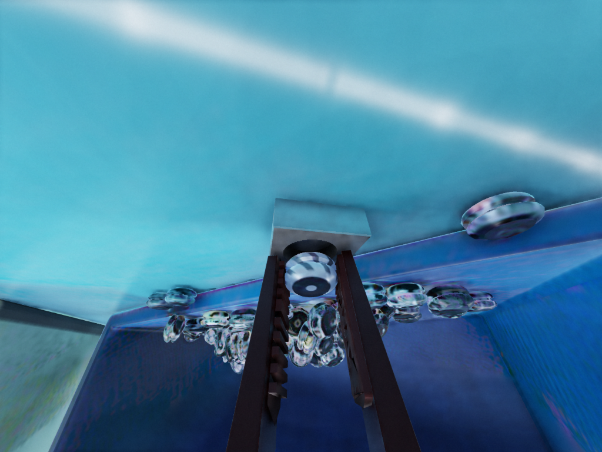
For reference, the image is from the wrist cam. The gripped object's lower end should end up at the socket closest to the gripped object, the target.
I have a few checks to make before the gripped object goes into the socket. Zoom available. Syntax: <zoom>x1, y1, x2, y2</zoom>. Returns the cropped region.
<zoom>270, 210, 370, 310</zoom>
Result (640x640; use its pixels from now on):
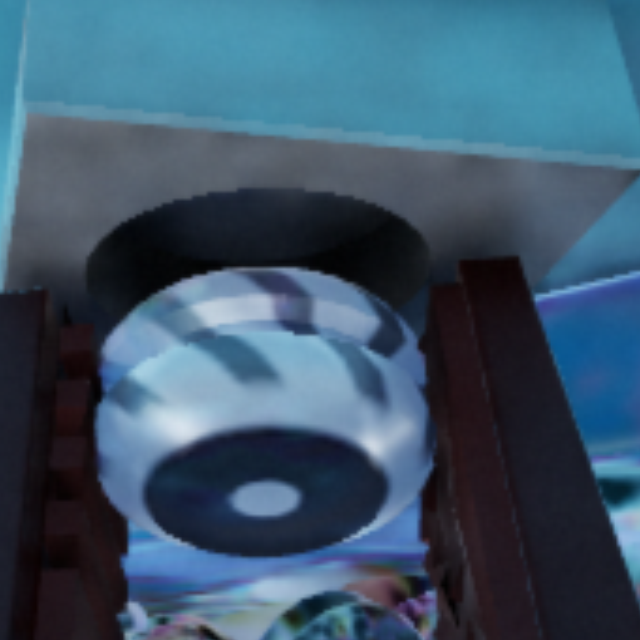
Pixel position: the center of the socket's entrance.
(257, 277)
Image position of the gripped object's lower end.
(257, 343)
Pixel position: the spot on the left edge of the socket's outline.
(86, 285)
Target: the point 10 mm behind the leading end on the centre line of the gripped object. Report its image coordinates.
(264, 471)
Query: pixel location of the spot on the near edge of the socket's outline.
(253, 188)
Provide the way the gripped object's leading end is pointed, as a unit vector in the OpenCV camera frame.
[-0.01, -0.67, 0.74]
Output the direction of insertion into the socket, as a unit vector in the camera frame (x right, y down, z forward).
[-0.02, -0.82, 0.58]
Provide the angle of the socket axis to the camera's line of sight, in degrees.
63
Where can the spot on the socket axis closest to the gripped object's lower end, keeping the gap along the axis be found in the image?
(259, 308)
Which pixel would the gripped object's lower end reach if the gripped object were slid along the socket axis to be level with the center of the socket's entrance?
(255, 313)
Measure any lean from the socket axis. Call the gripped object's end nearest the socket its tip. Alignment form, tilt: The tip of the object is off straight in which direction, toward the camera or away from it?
The tip is off straight by 13° away from the camera.
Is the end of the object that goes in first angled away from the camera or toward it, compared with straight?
away
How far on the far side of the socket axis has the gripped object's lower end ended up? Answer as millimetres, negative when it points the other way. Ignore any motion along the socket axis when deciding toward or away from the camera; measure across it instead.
6
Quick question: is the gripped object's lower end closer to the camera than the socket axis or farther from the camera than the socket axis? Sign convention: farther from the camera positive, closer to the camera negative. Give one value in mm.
6
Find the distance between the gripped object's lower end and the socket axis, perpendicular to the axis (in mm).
6
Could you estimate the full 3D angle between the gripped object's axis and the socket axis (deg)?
13
